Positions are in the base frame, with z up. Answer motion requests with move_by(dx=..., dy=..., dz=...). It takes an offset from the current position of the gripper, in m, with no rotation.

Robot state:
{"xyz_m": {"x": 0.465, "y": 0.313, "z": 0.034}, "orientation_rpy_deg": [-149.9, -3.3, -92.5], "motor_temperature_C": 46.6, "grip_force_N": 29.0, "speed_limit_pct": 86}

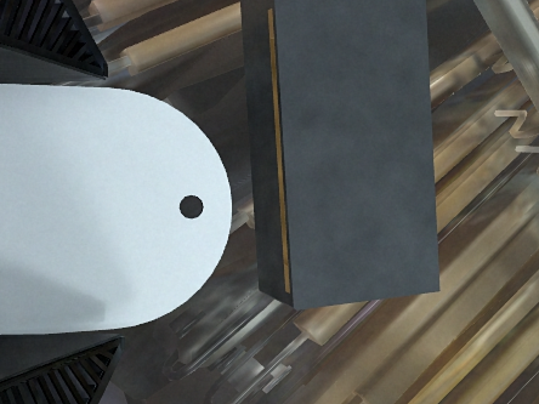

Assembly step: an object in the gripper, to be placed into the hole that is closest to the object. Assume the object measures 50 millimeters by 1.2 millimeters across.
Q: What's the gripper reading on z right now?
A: 0.034 m

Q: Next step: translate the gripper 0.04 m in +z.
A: move_by(dx=0.000, dy=0.000, dz=0.040)
